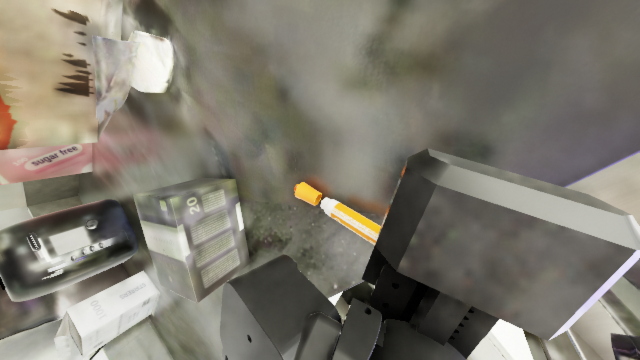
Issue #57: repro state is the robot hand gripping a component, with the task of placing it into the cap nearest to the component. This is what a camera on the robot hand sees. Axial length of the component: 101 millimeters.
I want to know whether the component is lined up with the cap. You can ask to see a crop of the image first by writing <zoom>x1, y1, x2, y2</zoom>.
<zoom>270, 150, 370, 250</zoom>
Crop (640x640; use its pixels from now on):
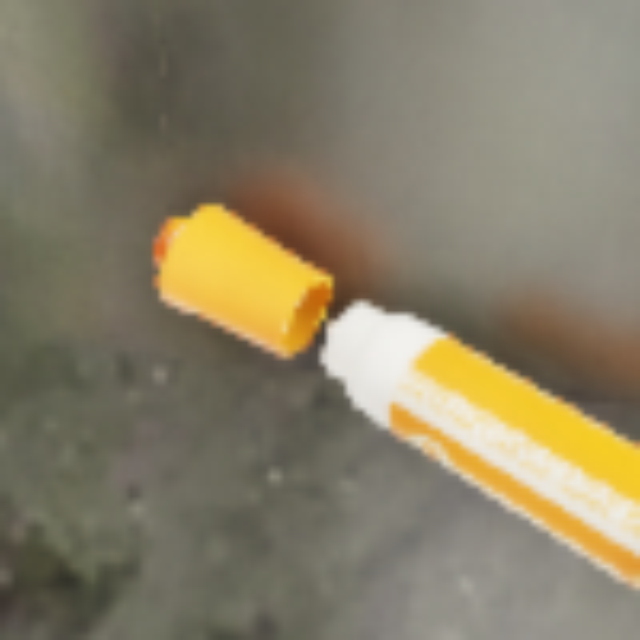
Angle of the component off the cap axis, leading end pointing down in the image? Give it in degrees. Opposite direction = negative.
-2.1
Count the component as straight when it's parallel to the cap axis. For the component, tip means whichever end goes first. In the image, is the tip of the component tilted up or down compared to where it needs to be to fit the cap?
up
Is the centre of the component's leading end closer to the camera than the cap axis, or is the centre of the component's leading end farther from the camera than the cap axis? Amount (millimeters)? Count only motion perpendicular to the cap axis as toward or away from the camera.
Can't tell exactly from this view: probably between 12.0 mm closer and 2.0 mm farther. A closer look or another angle would help.
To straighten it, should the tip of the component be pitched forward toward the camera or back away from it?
The tip should be pitched forward toward the camera.
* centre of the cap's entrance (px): [307, 316]
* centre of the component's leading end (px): [329, 326]
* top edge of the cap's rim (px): [327, 280]
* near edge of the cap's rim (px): [294, 309]
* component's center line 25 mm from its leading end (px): [451, 401]
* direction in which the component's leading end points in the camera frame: [-0.74, -0.40, 0.54]
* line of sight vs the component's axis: 60.1 deg
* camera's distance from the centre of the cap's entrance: 23.0 cm
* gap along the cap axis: 4.2 mm
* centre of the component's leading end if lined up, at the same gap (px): [328, 328]
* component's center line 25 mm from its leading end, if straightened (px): [463, 401]
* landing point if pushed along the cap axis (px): [308, 314]
